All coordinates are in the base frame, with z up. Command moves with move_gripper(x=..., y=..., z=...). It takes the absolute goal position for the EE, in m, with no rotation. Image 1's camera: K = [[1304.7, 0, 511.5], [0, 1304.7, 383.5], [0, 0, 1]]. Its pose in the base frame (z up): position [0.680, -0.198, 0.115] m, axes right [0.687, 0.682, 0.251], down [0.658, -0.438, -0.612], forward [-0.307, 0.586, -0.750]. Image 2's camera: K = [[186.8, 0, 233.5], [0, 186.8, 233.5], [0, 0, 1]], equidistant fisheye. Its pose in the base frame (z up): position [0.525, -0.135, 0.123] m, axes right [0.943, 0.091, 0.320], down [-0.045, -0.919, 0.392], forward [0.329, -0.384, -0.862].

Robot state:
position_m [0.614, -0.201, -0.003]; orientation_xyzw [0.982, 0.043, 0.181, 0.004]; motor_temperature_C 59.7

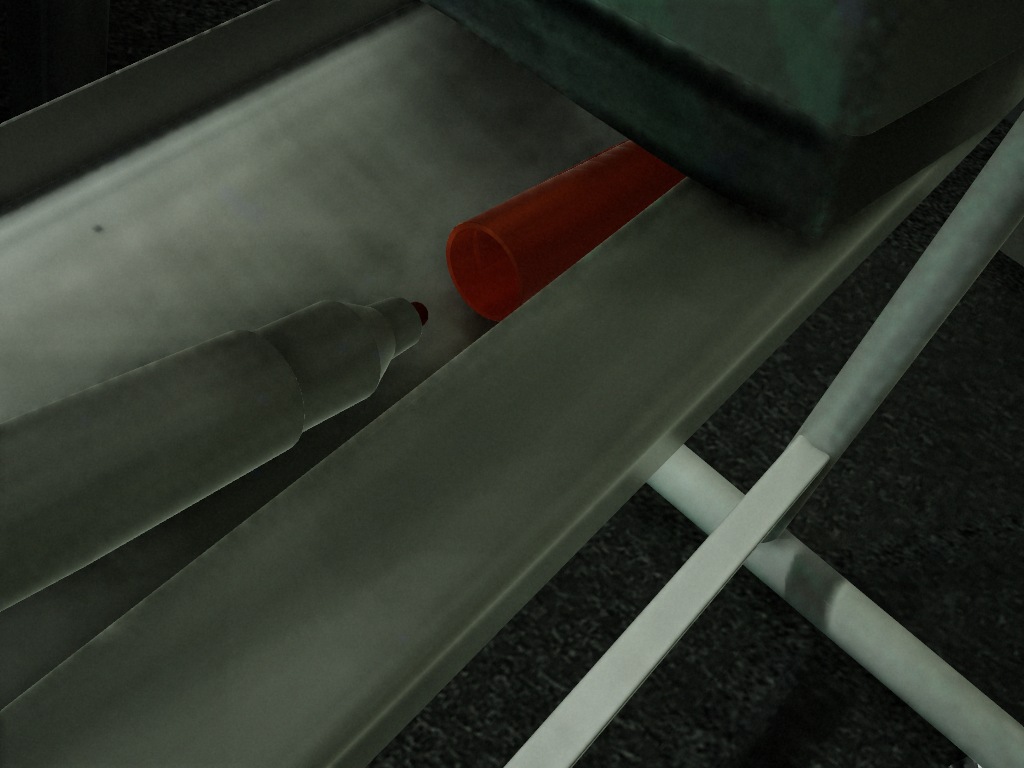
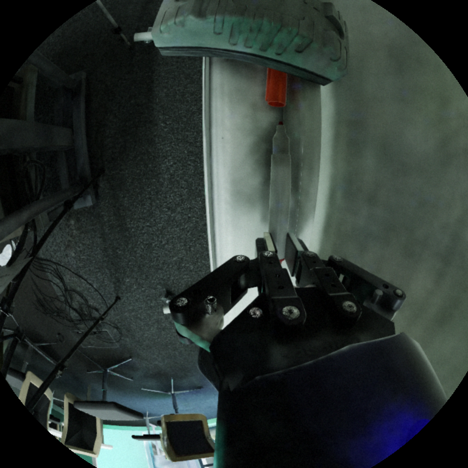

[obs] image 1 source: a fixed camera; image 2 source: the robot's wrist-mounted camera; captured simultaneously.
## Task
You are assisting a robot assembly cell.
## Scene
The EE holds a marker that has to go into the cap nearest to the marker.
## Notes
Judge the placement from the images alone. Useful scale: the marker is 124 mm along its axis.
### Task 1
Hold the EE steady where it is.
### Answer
move_gripper(x=0.614, y=-0.201, z=-0.003)
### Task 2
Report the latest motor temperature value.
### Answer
59.7 C
